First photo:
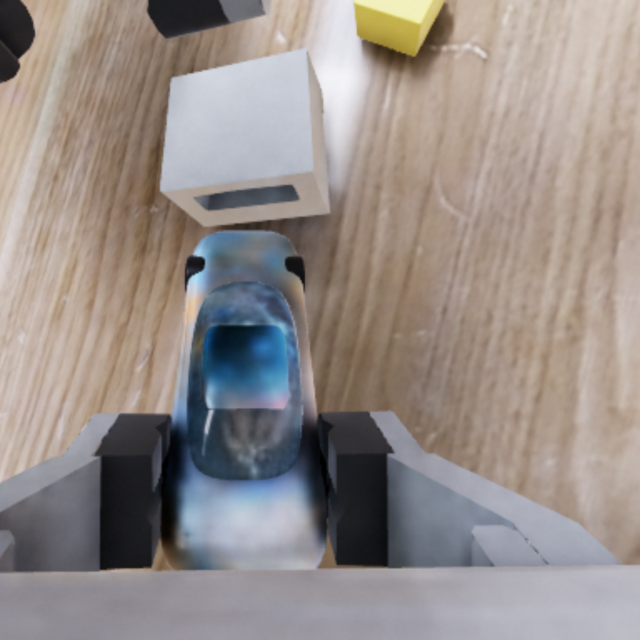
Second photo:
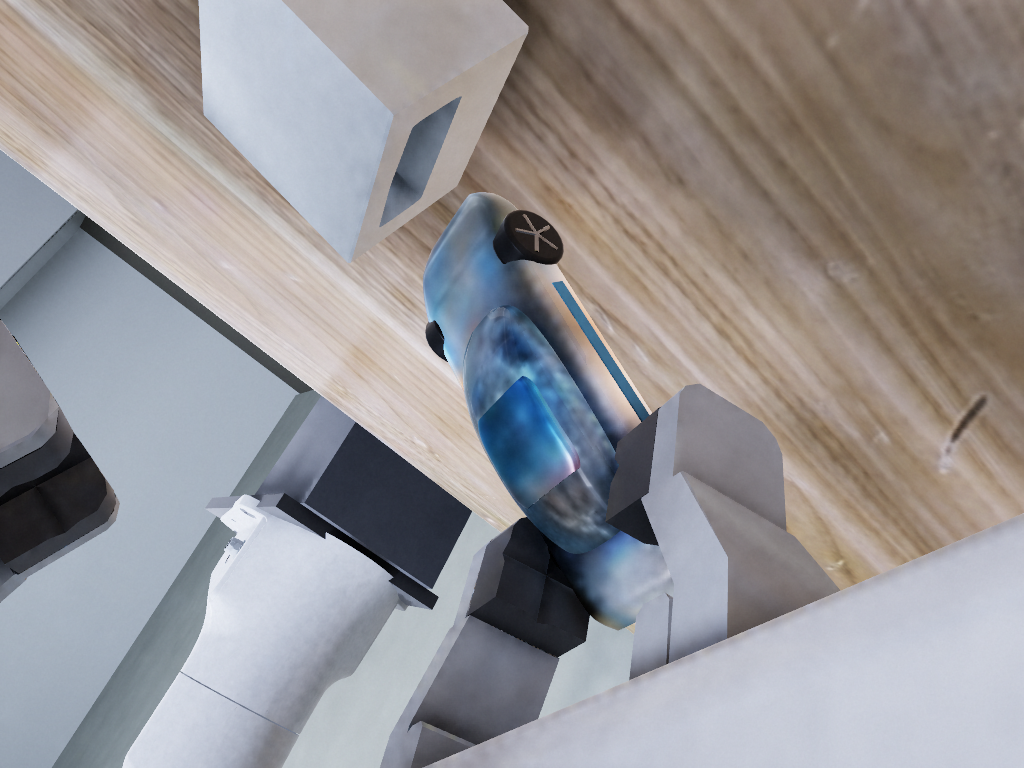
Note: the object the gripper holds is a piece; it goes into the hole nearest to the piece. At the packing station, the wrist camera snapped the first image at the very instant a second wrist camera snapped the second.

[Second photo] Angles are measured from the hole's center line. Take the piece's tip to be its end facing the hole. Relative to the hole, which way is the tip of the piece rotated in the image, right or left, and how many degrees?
Right, 12 degrees

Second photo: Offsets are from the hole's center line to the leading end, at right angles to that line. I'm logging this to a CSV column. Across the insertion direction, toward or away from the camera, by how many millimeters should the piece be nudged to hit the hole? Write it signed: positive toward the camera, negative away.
-3

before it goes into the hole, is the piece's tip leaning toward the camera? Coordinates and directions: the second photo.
no

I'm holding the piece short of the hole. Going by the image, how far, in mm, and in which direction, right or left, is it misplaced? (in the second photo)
3 mm, left

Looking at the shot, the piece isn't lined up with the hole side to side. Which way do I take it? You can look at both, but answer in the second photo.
Right

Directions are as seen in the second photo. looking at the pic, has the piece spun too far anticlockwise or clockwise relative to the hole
clockwise

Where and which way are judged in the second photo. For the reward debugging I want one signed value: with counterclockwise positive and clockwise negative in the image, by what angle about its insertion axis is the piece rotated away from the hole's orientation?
-18°
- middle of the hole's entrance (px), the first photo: (246, 198)
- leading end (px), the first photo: (245, 231)
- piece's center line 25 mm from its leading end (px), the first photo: (244, 306)
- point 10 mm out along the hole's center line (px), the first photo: (245, 227)
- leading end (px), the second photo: (450, 224)
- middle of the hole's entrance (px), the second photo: (415, 167)
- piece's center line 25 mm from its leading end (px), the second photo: (515, 334)
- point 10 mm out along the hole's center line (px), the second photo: (452, 205)
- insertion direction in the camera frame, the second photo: [-0.70, -0.72, 0.02]
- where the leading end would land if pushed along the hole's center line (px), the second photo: (401, 174)
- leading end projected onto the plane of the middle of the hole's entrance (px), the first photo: (245, 192)
